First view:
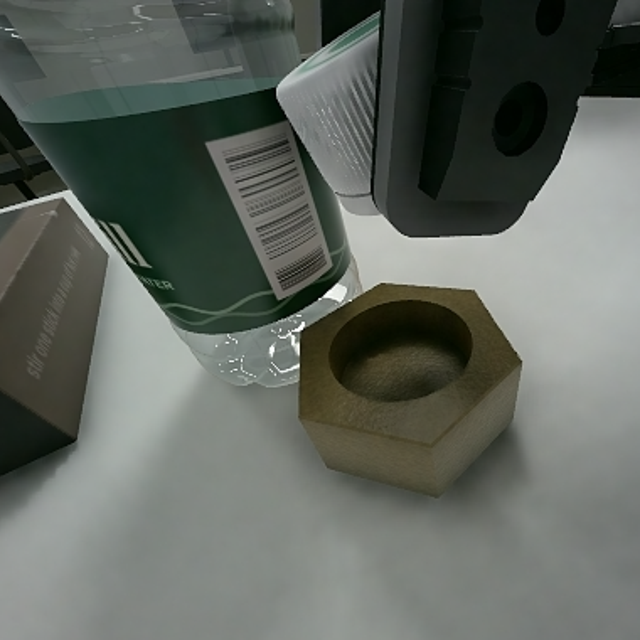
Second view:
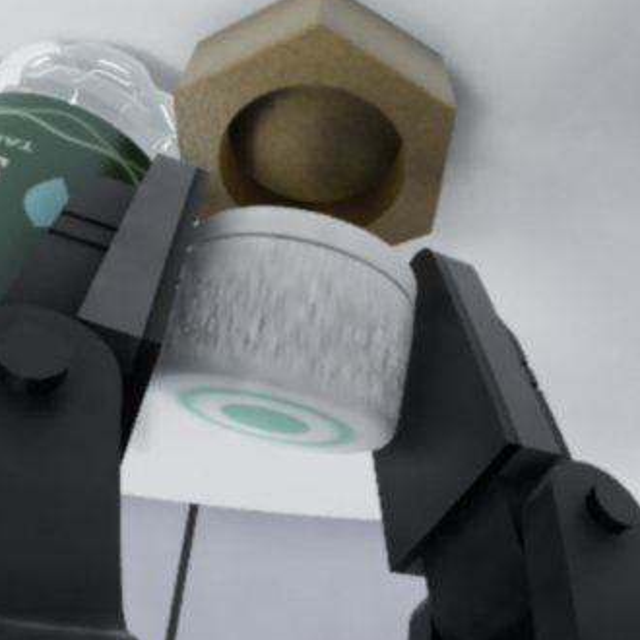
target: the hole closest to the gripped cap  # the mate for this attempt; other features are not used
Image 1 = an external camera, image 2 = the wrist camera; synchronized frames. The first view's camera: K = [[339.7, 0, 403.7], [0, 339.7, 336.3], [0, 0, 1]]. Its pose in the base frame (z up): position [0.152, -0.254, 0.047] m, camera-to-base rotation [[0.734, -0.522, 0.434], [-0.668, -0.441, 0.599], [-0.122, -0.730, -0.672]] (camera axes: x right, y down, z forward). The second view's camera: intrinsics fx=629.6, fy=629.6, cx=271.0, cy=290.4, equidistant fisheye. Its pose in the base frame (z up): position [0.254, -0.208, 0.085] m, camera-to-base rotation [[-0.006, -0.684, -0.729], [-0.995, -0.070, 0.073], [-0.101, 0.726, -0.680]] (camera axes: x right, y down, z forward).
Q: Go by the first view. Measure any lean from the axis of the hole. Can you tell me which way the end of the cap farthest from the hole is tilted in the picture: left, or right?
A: Left

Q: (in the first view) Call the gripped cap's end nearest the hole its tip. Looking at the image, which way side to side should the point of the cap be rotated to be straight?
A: Left

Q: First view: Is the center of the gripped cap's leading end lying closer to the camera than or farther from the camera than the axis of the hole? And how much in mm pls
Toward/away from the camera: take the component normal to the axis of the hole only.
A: 6.3 mm farther

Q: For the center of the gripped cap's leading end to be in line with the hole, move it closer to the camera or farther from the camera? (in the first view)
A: closer

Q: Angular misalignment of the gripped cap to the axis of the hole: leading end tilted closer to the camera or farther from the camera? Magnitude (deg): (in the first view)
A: 5° farther

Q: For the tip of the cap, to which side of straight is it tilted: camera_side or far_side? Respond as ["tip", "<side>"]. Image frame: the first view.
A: ["tip", "far_side"]
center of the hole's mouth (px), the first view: (399, 343)
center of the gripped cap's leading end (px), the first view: (414, 163)
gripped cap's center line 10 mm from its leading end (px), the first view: (390, 104)
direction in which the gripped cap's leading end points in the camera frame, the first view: [0.41, 0.60, 0.69]
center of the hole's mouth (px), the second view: (311, 167)
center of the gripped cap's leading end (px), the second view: (299, 273)
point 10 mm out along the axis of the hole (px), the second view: (308, 201)
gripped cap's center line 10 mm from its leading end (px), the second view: (282, 345)
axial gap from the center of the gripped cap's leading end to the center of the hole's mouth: 37.6 mm
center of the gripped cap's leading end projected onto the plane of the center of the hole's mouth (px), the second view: (314, 120)
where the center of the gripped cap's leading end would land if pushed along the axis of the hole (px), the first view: (429, 321)

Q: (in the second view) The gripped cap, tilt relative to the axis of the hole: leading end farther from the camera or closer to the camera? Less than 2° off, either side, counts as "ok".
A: closer
